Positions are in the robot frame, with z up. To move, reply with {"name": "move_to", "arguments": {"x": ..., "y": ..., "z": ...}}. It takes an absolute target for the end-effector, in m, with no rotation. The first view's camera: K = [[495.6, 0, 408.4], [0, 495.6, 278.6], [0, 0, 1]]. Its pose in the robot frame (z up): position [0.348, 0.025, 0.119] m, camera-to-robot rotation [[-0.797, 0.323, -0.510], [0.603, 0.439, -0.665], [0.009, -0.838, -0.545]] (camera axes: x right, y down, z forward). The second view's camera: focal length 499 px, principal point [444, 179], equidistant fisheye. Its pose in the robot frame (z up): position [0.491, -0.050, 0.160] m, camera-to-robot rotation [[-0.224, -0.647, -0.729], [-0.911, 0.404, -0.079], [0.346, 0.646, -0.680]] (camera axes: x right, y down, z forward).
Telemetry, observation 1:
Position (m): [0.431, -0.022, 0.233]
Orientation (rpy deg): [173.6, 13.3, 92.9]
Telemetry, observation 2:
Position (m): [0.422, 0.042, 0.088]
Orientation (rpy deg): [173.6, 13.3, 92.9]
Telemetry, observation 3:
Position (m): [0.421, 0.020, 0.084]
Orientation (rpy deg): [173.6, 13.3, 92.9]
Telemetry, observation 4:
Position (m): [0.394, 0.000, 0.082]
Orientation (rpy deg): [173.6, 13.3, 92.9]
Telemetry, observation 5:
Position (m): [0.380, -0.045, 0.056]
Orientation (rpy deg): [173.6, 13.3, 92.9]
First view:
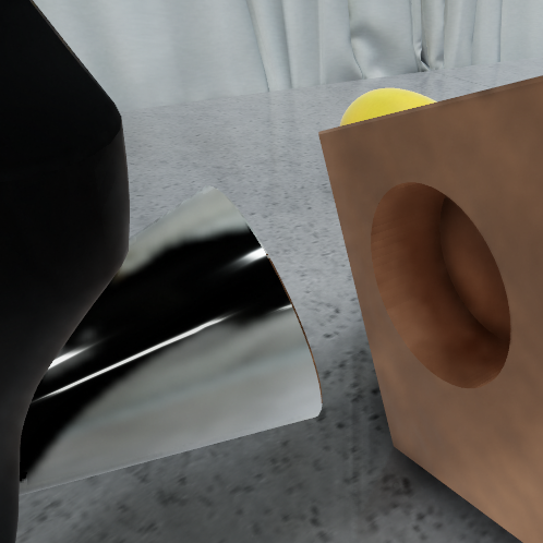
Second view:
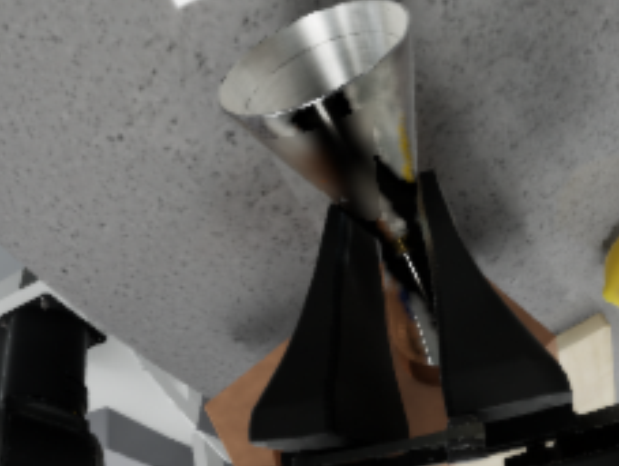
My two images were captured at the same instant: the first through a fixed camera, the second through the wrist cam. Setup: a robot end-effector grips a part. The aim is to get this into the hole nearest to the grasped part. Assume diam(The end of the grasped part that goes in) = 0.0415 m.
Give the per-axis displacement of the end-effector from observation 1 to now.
[-0.051, -0.023, -0.177]
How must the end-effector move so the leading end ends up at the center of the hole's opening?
{"name": "move_to", "arguments": {"x": 0.347, "y": -0.040, "z": 0.049}}
